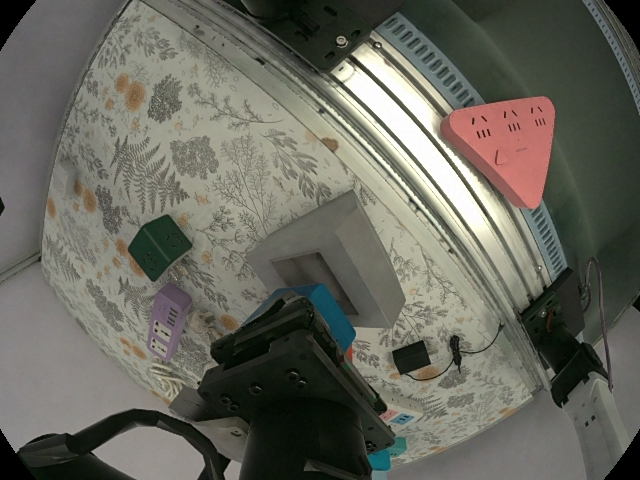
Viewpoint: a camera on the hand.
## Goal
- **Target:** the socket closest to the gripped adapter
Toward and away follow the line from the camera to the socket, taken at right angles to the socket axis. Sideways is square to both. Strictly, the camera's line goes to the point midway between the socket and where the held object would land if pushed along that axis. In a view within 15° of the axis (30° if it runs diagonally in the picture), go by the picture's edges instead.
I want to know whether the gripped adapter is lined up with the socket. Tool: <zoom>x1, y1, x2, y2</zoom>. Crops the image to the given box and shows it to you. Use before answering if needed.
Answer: <zoom>240, 210, 400, 370</zoom>
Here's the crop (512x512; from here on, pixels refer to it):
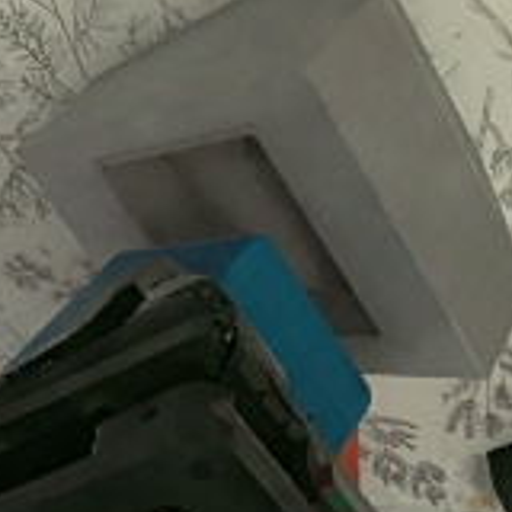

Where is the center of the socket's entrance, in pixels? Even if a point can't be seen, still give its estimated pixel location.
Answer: (235, 249)

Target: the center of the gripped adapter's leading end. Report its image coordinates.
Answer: (247, 318)

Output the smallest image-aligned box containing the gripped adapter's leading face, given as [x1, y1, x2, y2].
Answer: [129, 230, 377, 391]

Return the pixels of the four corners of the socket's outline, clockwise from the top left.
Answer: (101, 167), (254, 133), (383, 337), (221, 332)

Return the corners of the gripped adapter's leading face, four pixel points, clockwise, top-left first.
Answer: (129, 247), (269, 230), (377, 391), (230, 383)

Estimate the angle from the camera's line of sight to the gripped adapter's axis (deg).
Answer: 60°

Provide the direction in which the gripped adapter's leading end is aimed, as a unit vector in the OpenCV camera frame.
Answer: [0.53, -0.53, 0.67]

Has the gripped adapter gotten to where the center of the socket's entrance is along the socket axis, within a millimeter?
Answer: no

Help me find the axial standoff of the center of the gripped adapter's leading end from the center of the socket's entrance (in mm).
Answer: 6.1 mm

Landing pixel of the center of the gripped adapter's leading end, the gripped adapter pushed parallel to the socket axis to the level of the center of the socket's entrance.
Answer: (259, 303)

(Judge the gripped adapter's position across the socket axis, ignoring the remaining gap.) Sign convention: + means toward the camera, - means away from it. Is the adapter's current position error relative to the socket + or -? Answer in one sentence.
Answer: The error is -.

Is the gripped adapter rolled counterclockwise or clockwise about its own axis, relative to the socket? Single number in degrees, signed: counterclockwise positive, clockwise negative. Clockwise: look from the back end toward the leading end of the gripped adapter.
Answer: 1

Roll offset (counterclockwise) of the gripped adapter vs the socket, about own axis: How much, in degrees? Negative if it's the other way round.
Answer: 1

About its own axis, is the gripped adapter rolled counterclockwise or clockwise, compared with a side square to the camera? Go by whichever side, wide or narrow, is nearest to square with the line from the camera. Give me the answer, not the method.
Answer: clockwise

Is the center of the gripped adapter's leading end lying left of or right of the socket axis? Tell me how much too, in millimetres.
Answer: right, 14.1 mm

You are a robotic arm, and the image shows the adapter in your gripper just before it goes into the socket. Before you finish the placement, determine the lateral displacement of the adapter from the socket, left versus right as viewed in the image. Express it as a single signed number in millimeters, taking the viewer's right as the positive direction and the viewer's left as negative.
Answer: +14.1 mm
